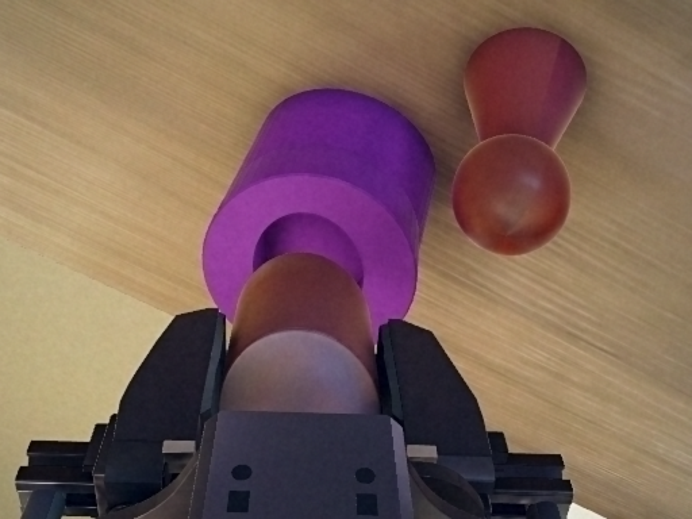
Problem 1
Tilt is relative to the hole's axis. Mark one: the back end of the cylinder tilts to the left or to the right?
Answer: right
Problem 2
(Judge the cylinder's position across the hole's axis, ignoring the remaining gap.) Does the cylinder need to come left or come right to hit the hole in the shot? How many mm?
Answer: Left, 2.8 mm
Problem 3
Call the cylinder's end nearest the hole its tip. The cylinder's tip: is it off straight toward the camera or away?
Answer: Away, by 9°.
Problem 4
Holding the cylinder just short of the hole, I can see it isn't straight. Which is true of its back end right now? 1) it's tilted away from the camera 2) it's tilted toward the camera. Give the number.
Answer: 2
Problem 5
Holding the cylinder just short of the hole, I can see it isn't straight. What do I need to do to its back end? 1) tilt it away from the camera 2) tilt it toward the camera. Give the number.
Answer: 1
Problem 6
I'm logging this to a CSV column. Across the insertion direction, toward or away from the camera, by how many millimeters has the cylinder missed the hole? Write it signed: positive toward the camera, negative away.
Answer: 14.1
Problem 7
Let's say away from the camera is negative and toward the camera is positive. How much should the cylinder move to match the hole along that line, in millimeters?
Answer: -14.1 mm
